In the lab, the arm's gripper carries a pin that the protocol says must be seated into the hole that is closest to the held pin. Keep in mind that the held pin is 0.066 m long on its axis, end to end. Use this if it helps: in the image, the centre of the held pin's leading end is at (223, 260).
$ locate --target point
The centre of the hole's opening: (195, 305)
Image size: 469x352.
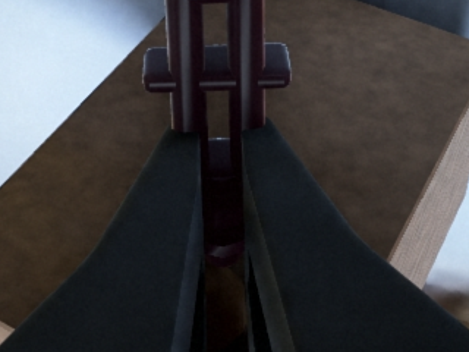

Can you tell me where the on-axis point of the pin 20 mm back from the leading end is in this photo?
(218, 121)
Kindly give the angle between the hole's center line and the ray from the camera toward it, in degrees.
34
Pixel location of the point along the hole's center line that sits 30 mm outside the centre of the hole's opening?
(193, 122)
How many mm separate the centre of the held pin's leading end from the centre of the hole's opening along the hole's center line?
2.5 mm
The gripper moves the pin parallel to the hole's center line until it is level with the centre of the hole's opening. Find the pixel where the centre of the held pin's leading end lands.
(223, 273)
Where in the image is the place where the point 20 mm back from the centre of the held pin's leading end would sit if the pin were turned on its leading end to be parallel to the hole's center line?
(224, 143)
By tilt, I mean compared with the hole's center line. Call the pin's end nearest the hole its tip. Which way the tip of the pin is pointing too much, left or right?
It points too much to the right.
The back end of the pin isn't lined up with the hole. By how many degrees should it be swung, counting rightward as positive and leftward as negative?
+2°
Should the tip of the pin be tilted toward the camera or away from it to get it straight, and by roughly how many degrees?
Away from the camera, 10°
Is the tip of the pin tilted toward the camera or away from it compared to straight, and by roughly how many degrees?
Toward the camera, 10°
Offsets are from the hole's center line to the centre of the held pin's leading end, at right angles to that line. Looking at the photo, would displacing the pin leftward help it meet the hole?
Yes
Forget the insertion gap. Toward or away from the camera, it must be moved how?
Toward the camera
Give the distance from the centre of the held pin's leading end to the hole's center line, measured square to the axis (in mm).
5.3
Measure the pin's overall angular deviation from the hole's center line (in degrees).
10
